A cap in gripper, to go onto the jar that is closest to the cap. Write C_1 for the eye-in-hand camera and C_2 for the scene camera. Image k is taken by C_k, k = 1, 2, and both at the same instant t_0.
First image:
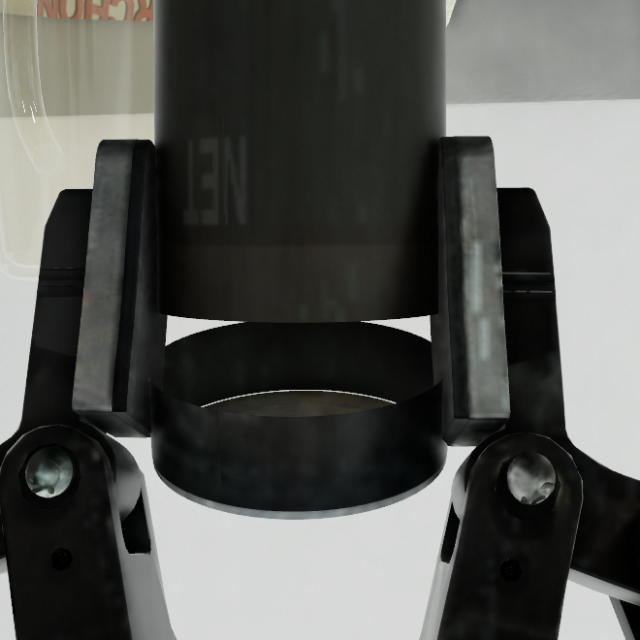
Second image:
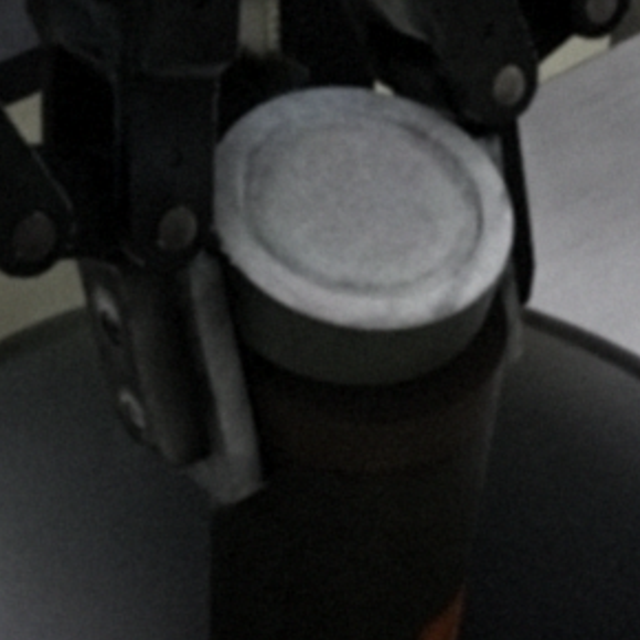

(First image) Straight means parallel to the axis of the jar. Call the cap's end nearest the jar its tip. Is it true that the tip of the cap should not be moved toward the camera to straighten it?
Yes
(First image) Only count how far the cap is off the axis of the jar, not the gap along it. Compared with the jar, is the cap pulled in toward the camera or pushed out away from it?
Pulled in
